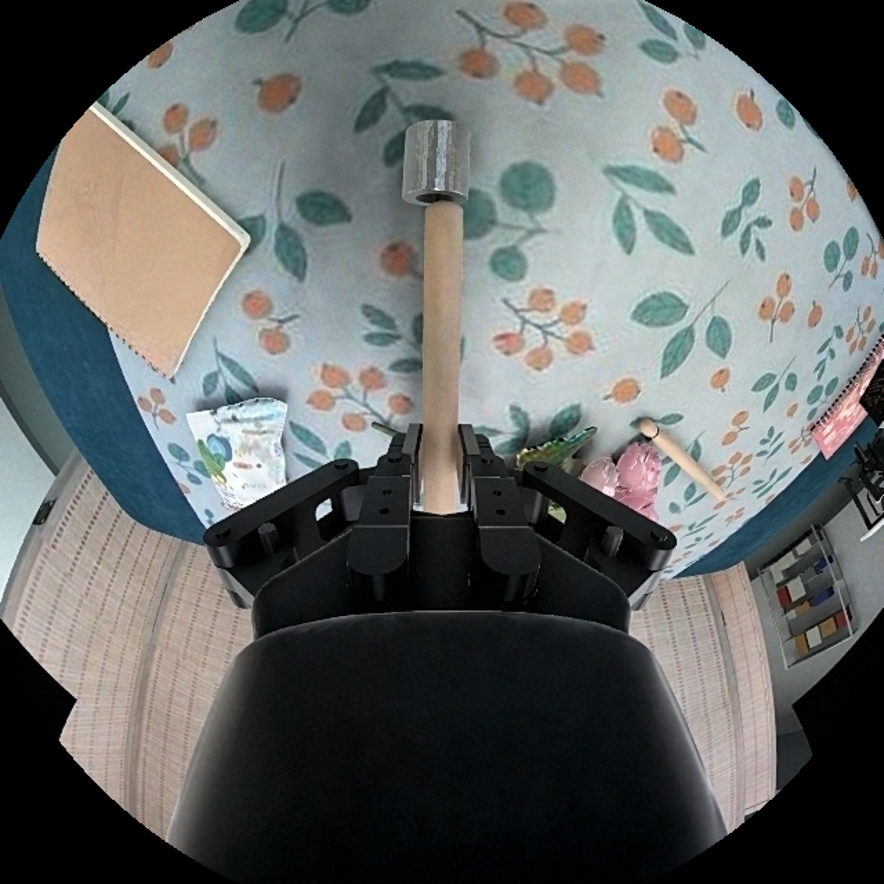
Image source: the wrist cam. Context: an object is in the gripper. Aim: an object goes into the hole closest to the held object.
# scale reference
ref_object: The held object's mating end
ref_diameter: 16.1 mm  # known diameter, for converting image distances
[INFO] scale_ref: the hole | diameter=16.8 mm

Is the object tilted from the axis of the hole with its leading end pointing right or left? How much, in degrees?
left, 0.9°
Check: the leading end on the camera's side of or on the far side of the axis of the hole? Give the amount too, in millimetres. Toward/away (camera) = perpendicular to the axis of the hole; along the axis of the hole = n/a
Unclear from this view: probably between 3.0 mm to the camera's side and 7.0 mm to the far side. I'd look again from closer, or from another side.
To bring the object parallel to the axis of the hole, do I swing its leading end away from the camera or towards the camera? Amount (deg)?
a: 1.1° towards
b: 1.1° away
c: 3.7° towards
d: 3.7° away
c
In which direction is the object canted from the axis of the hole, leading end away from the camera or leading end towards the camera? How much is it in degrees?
away, 3.7°
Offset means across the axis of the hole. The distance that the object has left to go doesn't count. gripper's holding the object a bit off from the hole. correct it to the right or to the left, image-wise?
to the left
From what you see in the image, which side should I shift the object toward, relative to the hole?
The left
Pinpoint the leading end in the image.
[444, 202]
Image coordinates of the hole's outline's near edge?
[435, 193]
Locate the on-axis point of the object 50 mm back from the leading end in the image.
[442, 312]
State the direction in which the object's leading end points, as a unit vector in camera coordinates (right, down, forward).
[0.02, -0.93, -0.37]
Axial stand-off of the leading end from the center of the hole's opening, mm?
1.8 mm
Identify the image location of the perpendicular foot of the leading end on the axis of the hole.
[435, 202]
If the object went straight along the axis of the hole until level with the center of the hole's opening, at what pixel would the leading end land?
[444, 199]
